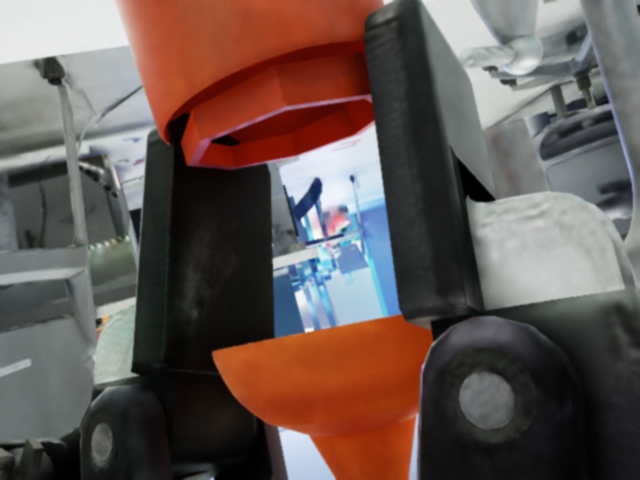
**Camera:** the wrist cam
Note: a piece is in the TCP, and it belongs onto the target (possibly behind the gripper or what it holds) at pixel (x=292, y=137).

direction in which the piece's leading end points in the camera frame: [-0.16, -0.97, 0.16]
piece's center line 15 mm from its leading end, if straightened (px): [371, 430]
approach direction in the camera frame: [-0.26, -0.96, 0.03]
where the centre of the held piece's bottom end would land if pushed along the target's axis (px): [291, 137]
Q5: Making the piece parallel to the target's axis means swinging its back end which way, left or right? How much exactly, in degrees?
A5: right, 6 degrees
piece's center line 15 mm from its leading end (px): [361, 437]
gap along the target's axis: 26.4 mm
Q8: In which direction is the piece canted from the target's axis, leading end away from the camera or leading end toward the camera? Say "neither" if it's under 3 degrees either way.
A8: away
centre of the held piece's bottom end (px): [342, 323]
